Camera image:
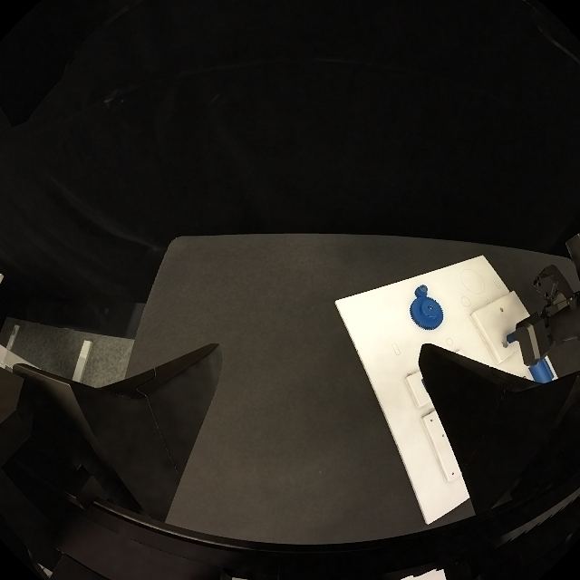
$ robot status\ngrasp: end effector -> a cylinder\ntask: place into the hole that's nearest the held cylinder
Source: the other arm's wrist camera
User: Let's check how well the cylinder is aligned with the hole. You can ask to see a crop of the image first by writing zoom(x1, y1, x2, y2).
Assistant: zoom(450, 290, 550, 390)
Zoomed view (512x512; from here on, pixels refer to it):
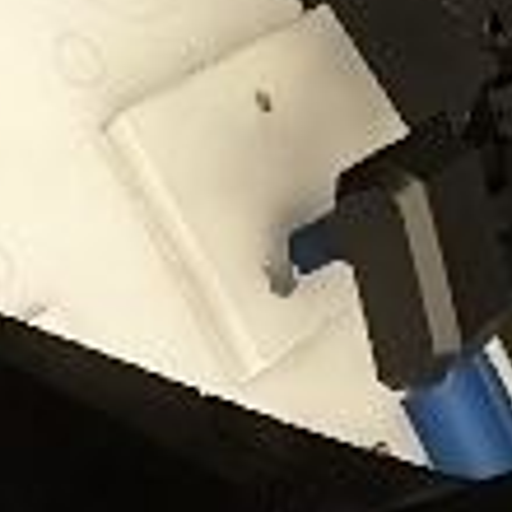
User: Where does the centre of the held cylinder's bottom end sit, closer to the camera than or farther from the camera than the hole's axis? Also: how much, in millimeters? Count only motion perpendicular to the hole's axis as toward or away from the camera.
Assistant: Can't tell exactly from this view: somewhere between 2.0 mm farther and 13.0 mm farther. I'd look again from closer, or from another side.
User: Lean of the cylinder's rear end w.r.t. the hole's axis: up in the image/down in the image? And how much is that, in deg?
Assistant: Hard to tell from this view: somewhere between 8 degrees up and 25 degrees down. A closer look or another angle would help.
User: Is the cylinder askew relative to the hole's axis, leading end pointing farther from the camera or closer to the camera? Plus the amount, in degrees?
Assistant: Unclear from this view: somewhere between 29 degrees closer and 4 degrees farther. I'd look again from closer, or from another side.
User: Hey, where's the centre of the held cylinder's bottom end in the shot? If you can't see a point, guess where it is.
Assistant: [300, 252]
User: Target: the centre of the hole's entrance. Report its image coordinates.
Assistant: [279, 274]
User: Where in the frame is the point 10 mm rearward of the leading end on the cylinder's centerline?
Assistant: [319, 243]
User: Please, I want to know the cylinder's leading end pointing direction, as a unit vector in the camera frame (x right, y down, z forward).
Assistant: [-0.04, 0.47, 0.88]
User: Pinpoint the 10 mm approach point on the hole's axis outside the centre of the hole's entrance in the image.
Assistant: [296, 262]
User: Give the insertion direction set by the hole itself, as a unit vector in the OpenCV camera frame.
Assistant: [0.02, 0.56, 0.83]
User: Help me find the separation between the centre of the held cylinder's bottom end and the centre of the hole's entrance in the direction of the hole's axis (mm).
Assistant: 4.7
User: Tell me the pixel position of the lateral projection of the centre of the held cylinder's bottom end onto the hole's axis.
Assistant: [287, 269]
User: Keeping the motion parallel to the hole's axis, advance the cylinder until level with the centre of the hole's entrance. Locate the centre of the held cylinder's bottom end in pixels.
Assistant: [293, 258]
